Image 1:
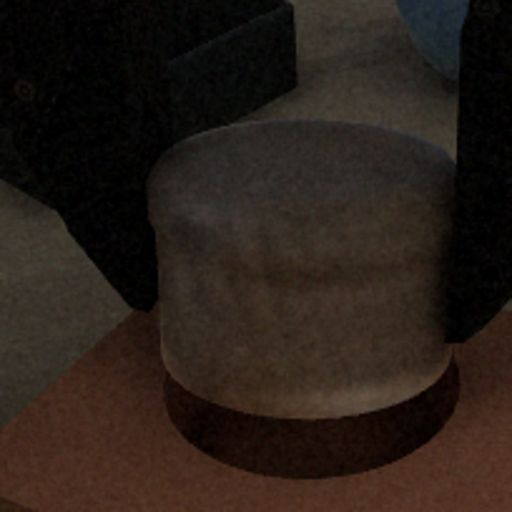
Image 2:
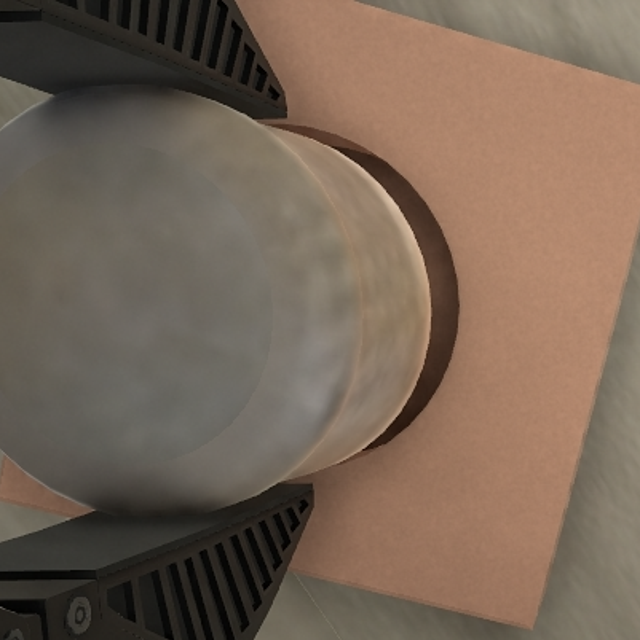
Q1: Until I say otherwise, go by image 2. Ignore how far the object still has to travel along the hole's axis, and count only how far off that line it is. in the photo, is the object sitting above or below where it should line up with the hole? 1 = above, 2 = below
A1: 2
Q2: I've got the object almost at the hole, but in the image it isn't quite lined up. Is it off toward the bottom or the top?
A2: bottom
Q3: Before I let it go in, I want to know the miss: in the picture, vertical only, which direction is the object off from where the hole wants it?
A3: Down
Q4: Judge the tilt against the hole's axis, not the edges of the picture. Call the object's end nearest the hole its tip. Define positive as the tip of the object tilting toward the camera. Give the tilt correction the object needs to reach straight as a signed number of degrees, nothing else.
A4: -9
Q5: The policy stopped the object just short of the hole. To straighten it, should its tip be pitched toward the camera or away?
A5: Its tip should be pitched away from the camera.
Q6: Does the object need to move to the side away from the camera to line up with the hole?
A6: No
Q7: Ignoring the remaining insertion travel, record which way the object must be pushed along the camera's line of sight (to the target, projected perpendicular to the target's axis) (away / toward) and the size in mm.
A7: Toward, 0.9 mm
